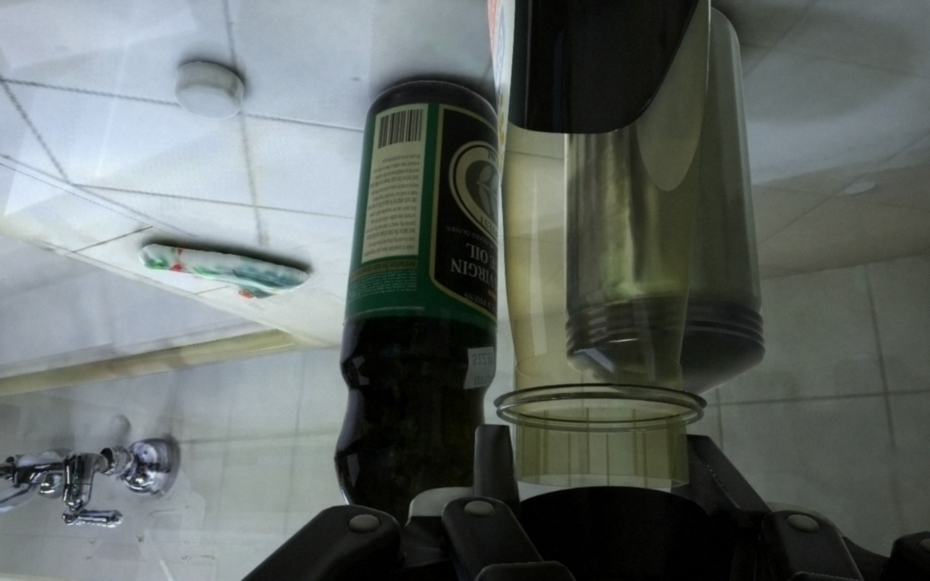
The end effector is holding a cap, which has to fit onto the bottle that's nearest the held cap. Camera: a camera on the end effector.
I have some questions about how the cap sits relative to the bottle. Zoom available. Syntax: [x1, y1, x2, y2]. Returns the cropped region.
[430, 251, 760, 581]
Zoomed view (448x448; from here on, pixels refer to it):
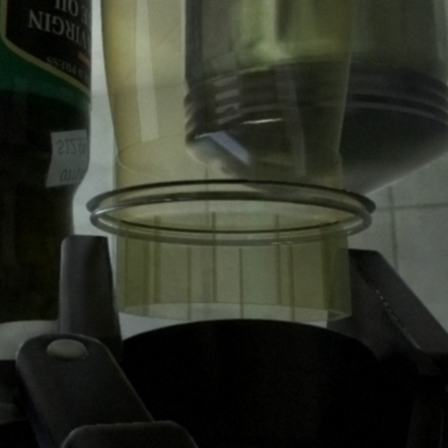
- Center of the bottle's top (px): [229, 314]
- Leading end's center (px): [232, 369]
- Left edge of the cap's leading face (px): [94, 371]
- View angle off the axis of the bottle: 85.1°
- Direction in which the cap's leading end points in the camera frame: [0.03, -0.81, 0.59]
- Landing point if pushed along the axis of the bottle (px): [231, 313]
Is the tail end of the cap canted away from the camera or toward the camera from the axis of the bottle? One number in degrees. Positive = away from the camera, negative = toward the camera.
-16.5
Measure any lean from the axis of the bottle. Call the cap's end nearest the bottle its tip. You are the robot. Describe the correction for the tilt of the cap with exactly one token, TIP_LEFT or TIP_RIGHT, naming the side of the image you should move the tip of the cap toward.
TIP_RIGHT
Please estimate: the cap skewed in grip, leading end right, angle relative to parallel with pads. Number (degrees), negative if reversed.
0.3
